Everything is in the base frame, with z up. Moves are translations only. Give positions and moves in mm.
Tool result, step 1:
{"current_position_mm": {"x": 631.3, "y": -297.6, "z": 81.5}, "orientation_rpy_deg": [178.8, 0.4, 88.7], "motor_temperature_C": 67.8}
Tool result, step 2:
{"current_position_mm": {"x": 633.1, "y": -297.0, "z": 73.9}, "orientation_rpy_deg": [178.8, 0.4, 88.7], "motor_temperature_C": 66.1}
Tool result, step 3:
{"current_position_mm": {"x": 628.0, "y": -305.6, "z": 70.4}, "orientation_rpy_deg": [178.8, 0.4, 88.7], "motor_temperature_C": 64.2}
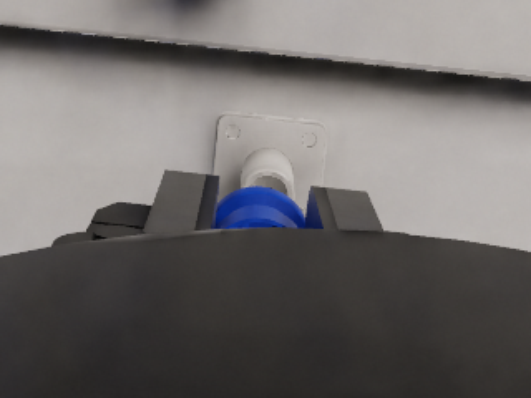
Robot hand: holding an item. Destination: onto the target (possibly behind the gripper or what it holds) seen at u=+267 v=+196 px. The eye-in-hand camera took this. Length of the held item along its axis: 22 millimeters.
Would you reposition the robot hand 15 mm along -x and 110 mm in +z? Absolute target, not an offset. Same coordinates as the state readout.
{"x": 613.0, "y": -305.6, "z": 180.4}
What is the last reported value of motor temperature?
64.2 C
